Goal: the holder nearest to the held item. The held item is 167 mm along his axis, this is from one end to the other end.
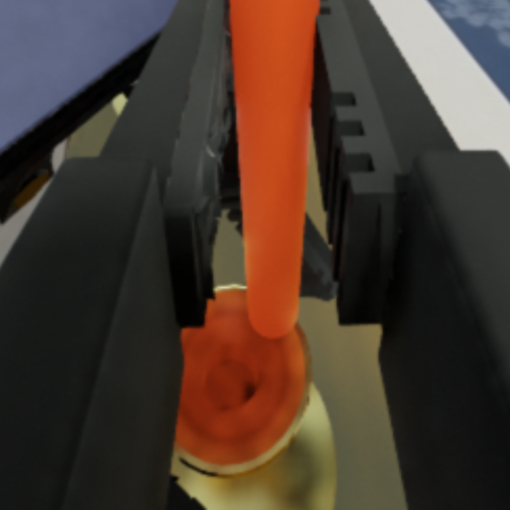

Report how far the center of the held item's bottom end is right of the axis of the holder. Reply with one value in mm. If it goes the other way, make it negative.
+7.7

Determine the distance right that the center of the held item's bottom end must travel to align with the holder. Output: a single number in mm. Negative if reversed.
-7.7

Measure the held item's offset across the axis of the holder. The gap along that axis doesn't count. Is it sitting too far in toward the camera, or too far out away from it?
Too far out away from it

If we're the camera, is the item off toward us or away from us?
away from us

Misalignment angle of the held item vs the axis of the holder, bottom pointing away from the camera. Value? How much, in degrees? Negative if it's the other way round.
+2

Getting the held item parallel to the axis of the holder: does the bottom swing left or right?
Left

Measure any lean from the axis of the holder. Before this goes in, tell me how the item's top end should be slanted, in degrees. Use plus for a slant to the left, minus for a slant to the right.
-4°
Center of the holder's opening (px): (231, 366)
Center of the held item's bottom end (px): (273, 312)
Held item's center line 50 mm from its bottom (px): (273, 185)
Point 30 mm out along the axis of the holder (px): (236, 300)
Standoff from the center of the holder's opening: 0.5 mm
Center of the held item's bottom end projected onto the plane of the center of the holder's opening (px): (272, 313)
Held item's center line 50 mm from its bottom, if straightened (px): (295, 180)
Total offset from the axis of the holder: 14.0 mm
